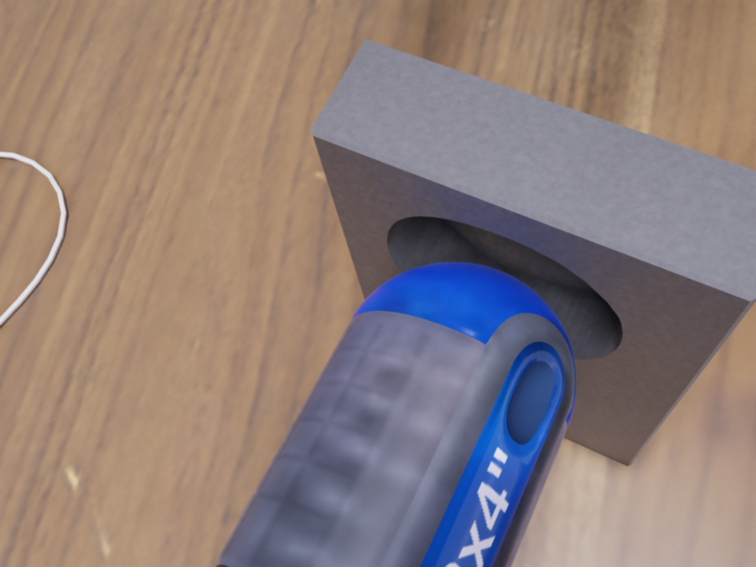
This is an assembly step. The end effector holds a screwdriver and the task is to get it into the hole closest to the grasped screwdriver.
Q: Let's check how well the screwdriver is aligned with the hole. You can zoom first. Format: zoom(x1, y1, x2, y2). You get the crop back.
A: zoom(316, 127, 756, 567)
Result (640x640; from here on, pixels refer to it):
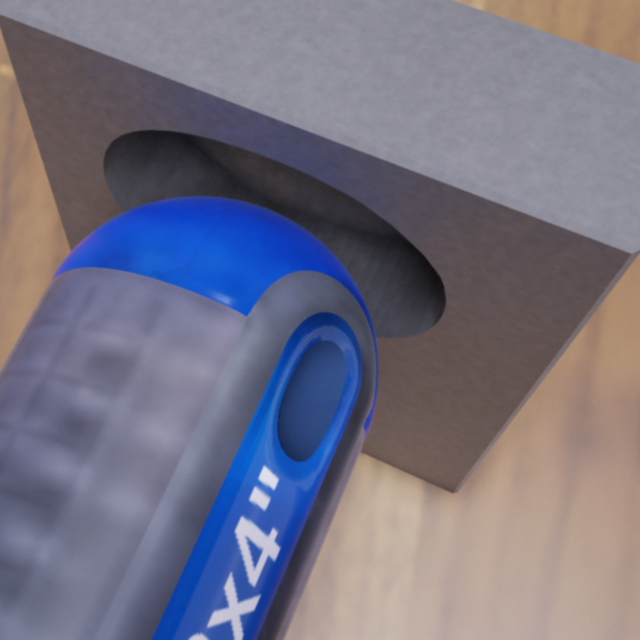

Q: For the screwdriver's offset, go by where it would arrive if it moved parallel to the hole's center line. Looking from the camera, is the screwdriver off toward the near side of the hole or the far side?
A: Near side

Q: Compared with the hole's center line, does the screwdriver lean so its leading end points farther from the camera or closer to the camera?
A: farther

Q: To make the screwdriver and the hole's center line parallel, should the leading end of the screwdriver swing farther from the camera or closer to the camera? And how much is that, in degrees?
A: closer, 7 degrees

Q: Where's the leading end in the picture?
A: (265, 237)

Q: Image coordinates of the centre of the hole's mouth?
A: (267, 241)

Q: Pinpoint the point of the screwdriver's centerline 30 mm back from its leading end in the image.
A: (138, 498)

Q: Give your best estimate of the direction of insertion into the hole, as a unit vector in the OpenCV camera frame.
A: [0.45, -0.84, 0.32]

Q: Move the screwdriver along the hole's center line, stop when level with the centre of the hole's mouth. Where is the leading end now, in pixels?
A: (267, 233)

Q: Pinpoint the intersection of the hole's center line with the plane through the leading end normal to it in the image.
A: (265, 245)
